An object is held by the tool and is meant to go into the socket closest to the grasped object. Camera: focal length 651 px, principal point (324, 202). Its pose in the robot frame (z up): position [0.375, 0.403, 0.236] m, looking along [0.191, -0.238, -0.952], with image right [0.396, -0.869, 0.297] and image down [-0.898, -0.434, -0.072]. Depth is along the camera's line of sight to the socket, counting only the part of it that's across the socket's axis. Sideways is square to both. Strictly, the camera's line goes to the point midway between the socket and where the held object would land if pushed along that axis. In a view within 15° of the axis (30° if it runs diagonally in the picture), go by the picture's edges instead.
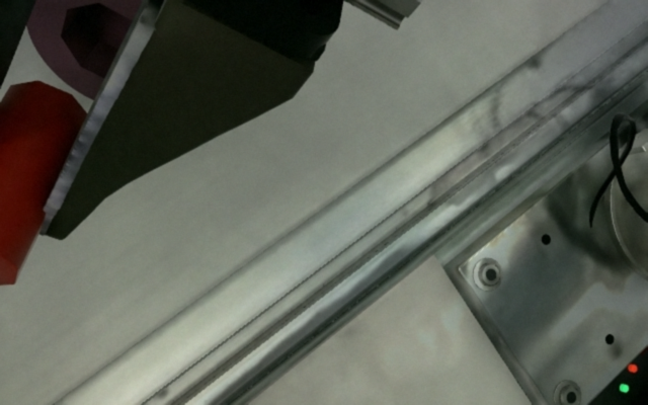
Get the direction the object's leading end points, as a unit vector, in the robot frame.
[0.88, 0.09, -0.47]
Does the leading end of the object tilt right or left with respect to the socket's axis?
left
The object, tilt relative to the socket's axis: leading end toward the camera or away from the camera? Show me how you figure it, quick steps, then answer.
If it were straight, the object would be seen about 51° from end-on
It's seen about 54° from end-on
Its tail end leans 54 - 51 = 3° away from the camera, so its leading end points toward the camera
Final answer: toward
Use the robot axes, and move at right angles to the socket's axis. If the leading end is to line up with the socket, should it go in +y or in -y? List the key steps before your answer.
Move right ≈ 1.9 mm, along [-0.11, -0.98, -0.18]
Move away from the camera ≈ -0.2 mm, along [-0.51, 0.21, -0.84]
y: 1.9 × -0.98 + -0.2 × 0.21 = -1.9 mm
Final answer: -y
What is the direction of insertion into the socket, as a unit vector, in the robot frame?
[0.85, 0.00, -0.52]
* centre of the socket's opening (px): (106, 45)
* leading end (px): (49, 110)
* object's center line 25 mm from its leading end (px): (3, 197)
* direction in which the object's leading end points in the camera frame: [0.13, -0.80, 0.59]
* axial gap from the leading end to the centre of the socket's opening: 28.0 mm
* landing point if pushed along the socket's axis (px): (100, 41)
